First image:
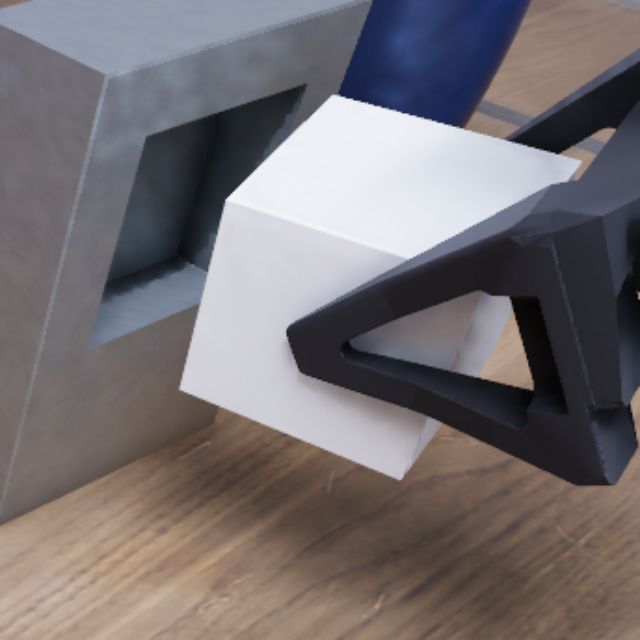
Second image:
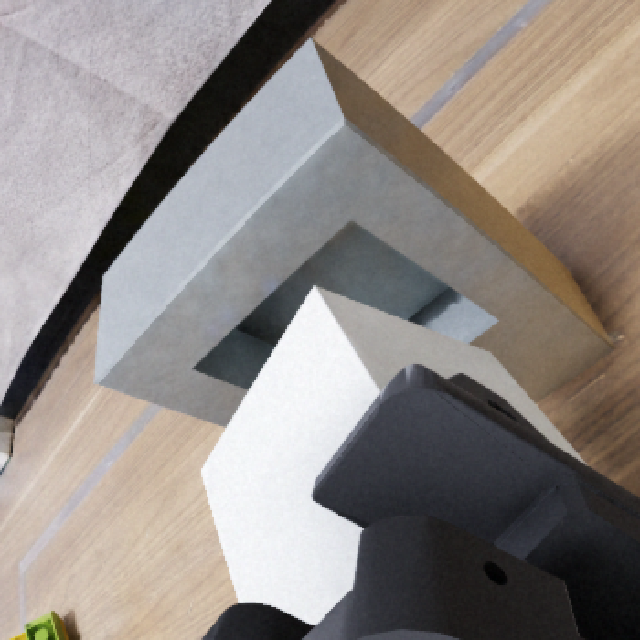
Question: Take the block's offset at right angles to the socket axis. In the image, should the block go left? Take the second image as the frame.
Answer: No
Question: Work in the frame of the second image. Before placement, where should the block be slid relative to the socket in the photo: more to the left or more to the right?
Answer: It should be slid more to the right.
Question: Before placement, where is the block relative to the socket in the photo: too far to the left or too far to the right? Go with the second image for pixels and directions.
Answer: It's too far to the left.
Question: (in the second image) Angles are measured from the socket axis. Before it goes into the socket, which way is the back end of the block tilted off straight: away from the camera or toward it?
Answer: The back end is tilted 10° toward the camera.
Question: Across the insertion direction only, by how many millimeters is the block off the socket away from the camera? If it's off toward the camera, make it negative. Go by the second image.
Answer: -1.0 mm
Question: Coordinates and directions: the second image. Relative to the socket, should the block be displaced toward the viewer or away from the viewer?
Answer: Away from the viewer
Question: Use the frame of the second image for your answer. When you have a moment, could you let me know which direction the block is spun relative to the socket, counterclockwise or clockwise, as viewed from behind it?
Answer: Counterclockwise
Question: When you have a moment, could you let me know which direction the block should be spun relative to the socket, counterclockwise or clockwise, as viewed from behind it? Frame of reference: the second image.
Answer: Clockwise
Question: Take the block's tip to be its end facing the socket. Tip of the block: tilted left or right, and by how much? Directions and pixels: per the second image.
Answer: Left by 11°
